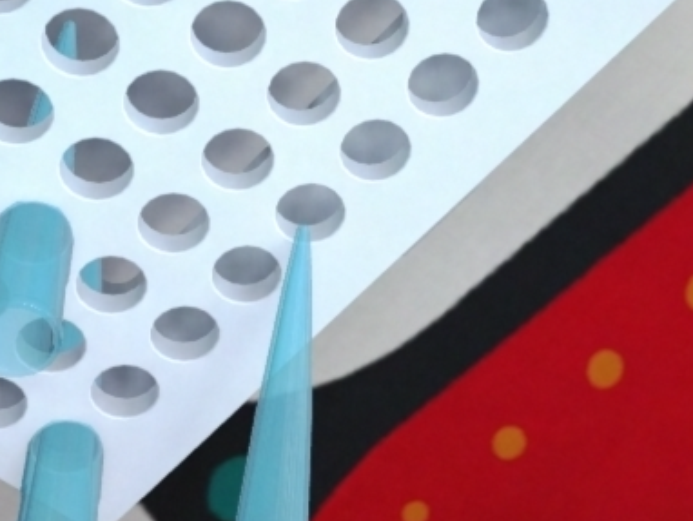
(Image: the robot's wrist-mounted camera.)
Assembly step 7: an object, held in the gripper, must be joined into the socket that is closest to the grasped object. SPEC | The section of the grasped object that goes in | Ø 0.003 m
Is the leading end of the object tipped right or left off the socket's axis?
right
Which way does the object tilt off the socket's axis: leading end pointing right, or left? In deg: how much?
right, 9°
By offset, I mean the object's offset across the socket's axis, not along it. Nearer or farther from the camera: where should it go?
nearer
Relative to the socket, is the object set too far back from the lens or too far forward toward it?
Too far back from the lens, 2 mm.
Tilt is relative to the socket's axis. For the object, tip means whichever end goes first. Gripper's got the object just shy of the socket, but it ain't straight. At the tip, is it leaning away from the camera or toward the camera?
Toward
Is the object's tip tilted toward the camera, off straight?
Yes.
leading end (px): [303, 229]
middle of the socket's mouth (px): [309, 214]
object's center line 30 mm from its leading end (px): [279, 450]
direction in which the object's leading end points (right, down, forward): [0.00, -0.65, 0.76]
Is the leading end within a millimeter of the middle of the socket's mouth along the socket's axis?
yes
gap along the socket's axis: 0 mm
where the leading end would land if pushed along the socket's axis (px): [303, 227]
